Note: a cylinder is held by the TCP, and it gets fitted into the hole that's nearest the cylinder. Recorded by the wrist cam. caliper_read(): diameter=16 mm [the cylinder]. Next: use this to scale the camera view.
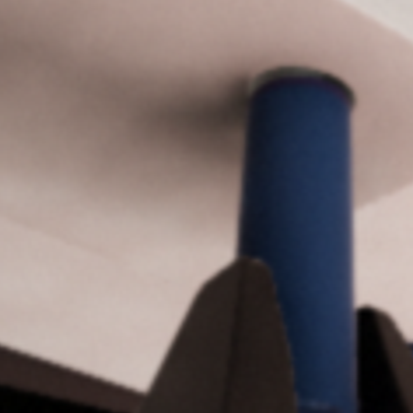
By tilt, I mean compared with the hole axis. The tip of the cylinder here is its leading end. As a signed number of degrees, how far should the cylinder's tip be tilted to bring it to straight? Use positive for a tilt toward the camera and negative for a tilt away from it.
+8°
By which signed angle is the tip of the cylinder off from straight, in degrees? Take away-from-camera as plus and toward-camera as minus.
+8°
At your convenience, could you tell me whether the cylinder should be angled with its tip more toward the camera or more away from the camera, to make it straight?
Toward
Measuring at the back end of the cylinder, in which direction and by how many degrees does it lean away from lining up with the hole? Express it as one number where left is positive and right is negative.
-6°
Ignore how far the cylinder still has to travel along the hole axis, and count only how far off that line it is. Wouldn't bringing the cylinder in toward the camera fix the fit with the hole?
No
